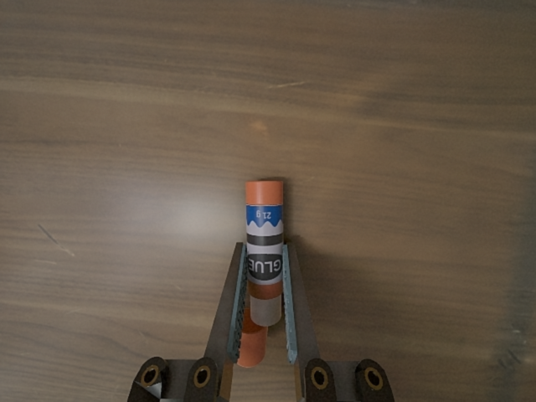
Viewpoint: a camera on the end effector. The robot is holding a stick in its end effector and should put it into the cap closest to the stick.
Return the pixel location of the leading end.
(265, 314)

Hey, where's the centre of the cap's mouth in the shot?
(250, 319)

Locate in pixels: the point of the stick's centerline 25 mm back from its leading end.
(265, 282)

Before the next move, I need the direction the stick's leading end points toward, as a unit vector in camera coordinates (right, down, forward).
[0.01, 1.00, 0.08]

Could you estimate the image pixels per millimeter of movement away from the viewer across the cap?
1.0

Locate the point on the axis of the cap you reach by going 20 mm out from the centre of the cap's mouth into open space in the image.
(252, 293)

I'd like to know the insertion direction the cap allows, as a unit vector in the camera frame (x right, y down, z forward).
[-0.07, 0.99, 0.07]

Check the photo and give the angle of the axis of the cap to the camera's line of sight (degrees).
51.7

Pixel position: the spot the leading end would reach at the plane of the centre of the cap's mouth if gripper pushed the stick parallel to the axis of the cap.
(265, 318)

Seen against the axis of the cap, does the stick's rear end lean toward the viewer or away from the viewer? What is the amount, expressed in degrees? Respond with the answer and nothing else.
0.6° toward

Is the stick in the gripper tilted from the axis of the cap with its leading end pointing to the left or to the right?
Right

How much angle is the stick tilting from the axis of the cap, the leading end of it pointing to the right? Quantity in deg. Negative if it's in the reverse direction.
4.8

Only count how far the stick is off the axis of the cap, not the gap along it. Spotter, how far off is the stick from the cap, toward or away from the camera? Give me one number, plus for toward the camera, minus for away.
-2 mm

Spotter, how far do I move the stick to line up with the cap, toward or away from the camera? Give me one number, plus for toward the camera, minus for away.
+2 mm
